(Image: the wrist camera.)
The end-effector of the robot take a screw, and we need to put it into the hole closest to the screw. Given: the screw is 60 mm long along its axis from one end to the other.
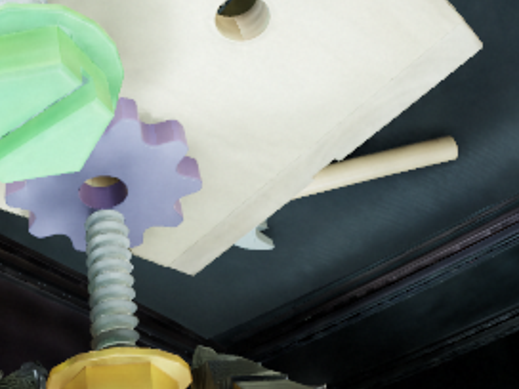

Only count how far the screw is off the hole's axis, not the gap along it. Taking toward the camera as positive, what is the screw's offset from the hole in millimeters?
-4.4 mm
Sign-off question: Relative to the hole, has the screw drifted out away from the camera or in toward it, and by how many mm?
Out away from the camera, 4.4 mm
